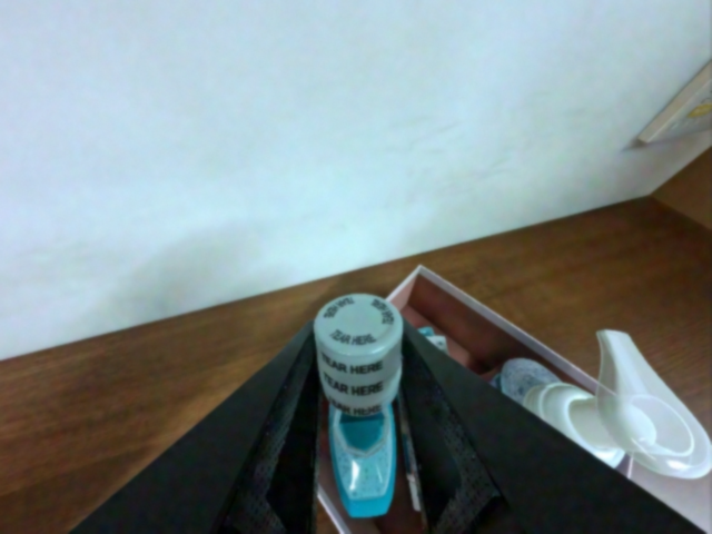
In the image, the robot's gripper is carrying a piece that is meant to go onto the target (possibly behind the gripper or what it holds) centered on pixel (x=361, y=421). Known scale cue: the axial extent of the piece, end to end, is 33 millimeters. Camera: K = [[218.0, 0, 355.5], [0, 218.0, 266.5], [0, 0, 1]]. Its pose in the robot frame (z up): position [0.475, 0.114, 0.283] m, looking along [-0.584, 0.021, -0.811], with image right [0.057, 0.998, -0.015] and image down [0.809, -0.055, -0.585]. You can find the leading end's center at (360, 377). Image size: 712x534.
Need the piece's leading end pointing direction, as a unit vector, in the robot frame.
[0.45, 0.00, -0.90]
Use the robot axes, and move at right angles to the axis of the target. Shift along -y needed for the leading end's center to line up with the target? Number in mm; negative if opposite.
0
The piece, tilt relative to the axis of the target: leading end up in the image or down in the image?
down
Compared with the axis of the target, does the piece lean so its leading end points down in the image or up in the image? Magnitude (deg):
down, 26 degrees
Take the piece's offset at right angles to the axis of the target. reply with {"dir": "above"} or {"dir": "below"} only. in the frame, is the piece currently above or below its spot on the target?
{"dir": "above"}
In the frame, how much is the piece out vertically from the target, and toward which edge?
15 mm, toward the top edge
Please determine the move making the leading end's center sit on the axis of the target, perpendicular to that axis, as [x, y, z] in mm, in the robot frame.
[14.7, -0.4, 0.0]
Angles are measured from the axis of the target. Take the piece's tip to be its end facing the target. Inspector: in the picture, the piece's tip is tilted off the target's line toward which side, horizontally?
Right
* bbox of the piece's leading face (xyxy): [322, 347, 398, 418]
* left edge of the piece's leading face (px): (323, 378)
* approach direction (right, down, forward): [0.02, 0.58, 0.81]
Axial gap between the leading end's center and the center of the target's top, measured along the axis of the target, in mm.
Hard to tell from nearly end-on: about 14 to 27 mm. A look from the side would help.
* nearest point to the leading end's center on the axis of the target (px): (362, 420)
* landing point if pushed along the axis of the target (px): (360, 385)
